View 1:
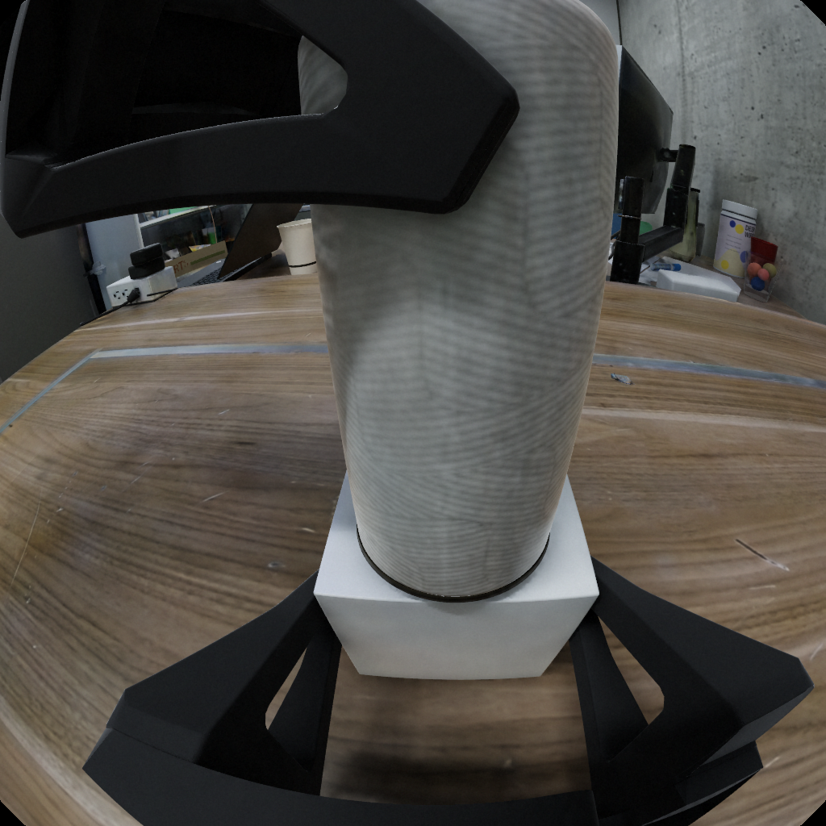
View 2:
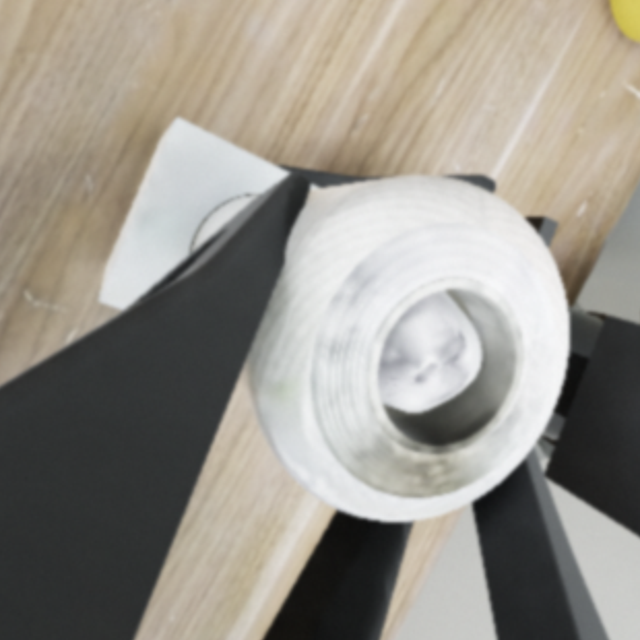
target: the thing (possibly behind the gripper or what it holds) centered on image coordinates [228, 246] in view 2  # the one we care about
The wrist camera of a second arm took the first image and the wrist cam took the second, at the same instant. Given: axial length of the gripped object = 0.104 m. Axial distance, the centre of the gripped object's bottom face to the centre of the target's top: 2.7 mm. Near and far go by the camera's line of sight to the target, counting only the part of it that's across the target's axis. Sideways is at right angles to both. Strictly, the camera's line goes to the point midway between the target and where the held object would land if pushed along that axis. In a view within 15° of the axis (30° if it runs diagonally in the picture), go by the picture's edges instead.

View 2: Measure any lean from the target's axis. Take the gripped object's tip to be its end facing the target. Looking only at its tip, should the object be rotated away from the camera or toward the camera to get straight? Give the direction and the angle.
Toward the camera, 4°
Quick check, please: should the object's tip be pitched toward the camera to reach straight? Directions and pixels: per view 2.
Yes
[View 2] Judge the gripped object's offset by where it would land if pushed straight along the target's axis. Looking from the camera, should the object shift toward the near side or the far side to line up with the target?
Near side
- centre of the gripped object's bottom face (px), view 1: [453, 519]
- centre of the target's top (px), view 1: [457, 493]
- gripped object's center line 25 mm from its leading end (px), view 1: [457, 437]
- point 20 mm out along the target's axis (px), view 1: [459, 436]
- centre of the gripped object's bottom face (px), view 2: [257, 262]
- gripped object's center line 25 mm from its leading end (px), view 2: [276, 273]
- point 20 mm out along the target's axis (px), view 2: [242, 255]
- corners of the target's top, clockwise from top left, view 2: [176, 114], [342, 198], [272, 360], [96, 302]
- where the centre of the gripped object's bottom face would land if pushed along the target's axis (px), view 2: [254, 261]
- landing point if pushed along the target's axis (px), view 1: [453, 526]
